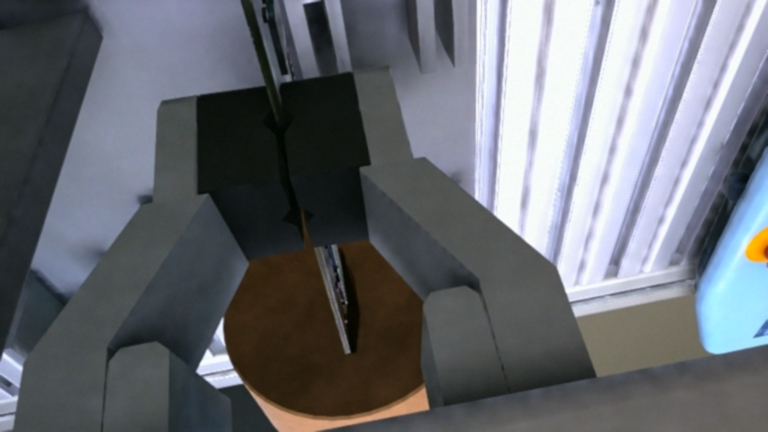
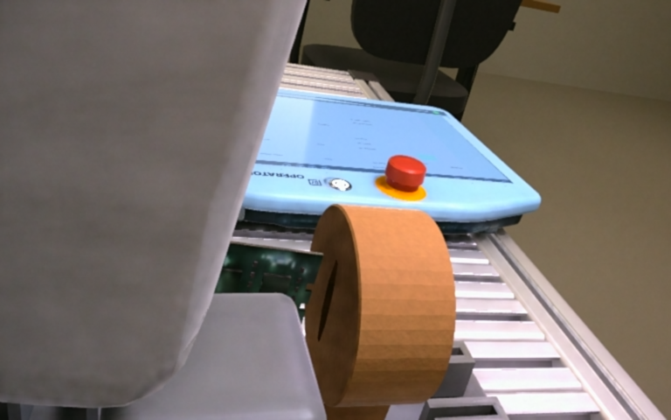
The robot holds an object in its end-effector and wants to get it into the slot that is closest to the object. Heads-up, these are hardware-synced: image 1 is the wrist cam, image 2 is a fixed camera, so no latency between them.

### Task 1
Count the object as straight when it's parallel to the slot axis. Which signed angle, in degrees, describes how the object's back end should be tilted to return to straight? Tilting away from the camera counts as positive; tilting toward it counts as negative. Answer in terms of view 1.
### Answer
+4.7°
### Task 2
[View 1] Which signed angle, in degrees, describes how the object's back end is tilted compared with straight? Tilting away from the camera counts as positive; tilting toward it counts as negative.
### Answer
-4.7°
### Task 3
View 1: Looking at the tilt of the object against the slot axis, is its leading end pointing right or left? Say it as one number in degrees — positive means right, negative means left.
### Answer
-1.2
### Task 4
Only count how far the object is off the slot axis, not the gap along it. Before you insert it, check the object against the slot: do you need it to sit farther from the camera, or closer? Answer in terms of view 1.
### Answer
Farther
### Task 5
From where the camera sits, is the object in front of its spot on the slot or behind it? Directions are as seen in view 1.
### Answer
in front
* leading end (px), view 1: (340, 297)
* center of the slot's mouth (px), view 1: (344, 296)
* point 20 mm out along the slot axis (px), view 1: (329, 249)
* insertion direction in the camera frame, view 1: [0.11, 0.65, 0.75]
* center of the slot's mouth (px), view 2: (327, 302)
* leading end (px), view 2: (311, 292)
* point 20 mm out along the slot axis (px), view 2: (265, 301)
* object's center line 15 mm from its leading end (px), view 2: (264, 286)
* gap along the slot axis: 6 mm
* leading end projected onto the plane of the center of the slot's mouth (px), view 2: (329, 292)
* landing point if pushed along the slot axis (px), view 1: (344, 311)
